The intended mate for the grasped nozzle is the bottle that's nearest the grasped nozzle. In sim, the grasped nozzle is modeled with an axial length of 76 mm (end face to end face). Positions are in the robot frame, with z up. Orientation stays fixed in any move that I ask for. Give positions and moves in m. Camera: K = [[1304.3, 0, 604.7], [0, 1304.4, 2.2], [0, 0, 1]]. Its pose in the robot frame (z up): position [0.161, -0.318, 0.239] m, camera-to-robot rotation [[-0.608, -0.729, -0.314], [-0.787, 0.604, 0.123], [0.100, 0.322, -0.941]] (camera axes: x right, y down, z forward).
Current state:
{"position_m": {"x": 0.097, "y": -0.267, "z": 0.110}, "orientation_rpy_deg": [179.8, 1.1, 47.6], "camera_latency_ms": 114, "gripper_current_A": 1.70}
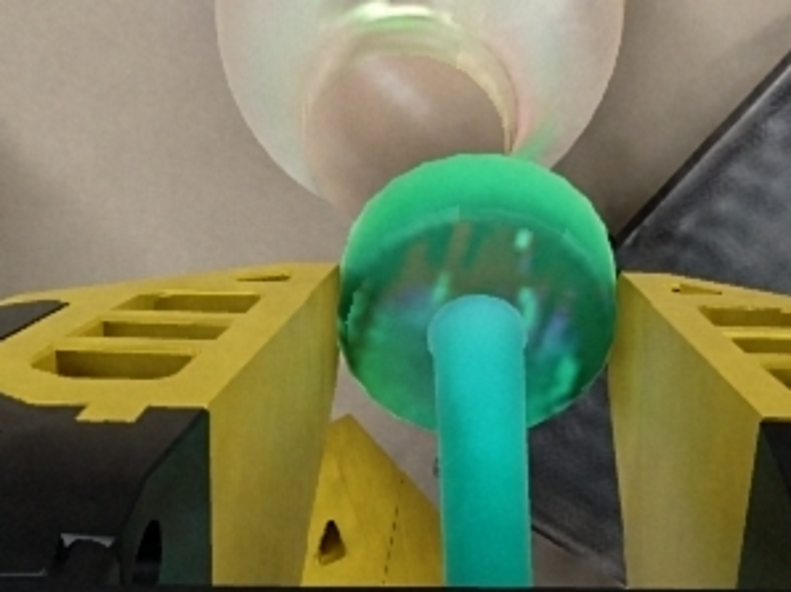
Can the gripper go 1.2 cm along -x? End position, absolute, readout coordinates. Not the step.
{"x": 0.085, "y": -0.267, "z": 0.110}
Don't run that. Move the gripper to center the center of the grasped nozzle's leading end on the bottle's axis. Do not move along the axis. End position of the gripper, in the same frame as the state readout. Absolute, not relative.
{"x": 0.112, "y": -0.268, "z": 0.110}
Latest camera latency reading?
114 ms
